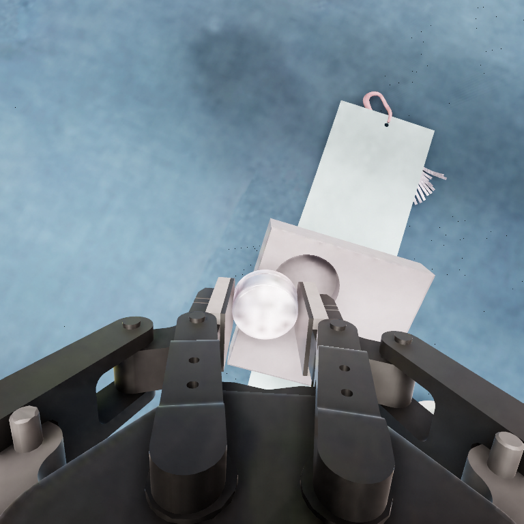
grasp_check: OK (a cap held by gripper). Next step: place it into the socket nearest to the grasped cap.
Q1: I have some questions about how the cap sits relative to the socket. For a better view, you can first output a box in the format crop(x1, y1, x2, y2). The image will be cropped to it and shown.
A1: crop(140, 160, 400, 420)
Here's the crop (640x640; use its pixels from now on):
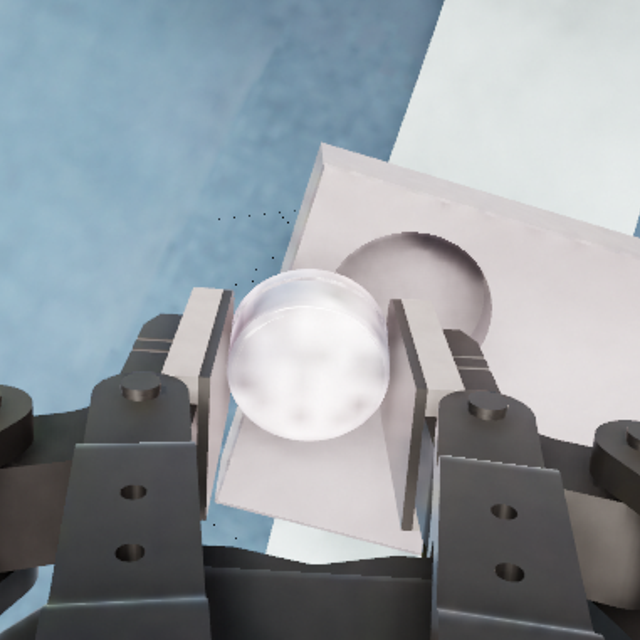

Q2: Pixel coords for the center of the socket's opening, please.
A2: [407, 312]

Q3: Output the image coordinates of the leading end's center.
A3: [308, 339]

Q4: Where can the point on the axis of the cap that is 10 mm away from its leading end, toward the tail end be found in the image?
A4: [308, 369]

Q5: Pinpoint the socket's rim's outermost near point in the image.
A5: [396, 233]

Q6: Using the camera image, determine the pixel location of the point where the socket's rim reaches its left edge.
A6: [323, 324]

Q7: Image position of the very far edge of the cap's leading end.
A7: [320, 405]

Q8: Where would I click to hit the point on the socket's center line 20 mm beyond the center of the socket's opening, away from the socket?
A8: [420, 361]

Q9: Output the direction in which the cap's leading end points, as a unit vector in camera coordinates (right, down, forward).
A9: [0.02, -0.42, 0.91]

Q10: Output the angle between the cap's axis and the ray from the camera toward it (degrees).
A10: 30.1

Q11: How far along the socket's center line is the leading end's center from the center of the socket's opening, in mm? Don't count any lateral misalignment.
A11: 4.2 mm

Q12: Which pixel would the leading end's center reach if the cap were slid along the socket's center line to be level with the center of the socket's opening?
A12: [308, 329]

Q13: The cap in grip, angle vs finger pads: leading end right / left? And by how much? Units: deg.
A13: 0.0 deg

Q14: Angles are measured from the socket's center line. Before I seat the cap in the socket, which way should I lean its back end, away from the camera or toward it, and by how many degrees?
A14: Toward the camera, by 5.4 degrees.

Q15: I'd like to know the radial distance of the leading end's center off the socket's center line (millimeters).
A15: 17.9
